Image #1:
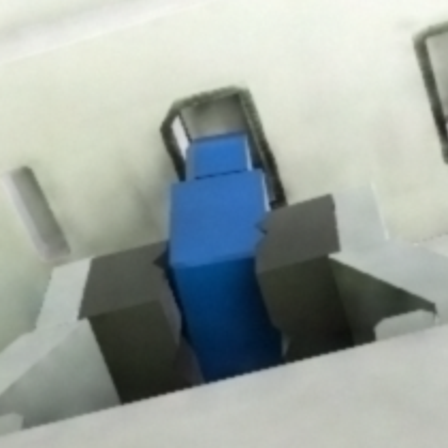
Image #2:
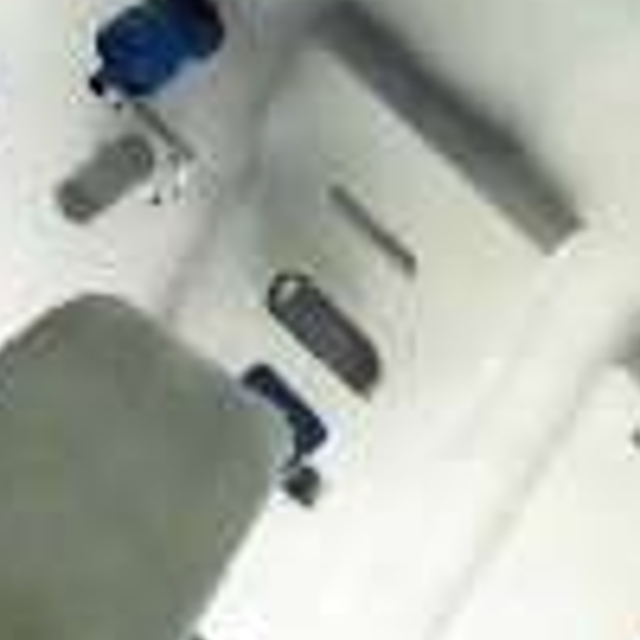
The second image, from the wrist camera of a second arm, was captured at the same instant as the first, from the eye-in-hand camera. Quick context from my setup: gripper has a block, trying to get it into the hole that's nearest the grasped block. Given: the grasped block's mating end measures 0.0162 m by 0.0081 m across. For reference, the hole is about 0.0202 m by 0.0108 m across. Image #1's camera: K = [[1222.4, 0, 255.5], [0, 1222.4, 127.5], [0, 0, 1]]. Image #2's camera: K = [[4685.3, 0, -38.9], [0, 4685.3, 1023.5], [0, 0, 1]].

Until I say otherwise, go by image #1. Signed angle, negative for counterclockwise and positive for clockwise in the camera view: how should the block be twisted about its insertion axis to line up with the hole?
-7°

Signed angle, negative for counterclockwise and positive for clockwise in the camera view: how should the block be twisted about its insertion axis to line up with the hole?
-7°

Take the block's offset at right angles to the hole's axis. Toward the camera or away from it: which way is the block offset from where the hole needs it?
Toward

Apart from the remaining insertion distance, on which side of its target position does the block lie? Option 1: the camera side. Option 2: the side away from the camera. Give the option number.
1

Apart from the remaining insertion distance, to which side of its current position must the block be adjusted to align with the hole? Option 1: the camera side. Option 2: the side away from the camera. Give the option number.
2
